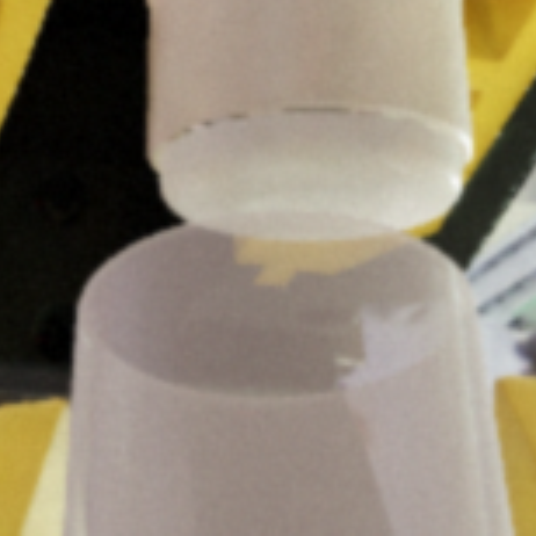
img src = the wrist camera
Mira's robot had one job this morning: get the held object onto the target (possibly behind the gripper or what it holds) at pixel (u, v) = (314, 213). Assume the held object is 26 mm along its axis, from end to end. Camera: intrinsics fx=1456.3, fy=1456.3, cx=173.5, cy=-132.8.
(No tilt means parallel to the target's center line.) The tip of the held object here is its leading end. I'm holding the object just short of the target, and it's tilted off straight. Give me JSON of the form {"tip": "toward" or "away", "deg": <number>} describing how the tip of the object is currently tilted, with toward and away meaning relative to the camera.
{"tip": "away", "deg": 15}
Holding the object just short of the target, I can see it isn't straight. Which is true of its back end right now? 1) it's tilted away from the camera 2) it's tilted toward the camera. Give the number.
2
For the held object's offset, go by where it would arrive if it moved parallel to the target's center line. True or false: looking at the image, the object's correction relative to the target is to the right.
True
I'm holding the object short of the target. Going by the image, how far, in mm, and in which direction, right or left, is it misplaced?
2.9 mm, left
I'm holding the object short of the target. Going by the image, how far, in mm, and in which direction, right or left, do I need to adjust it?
2.9 mm, right
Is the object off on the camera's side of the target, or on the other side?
the camera's side
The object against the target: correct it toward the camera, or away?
away
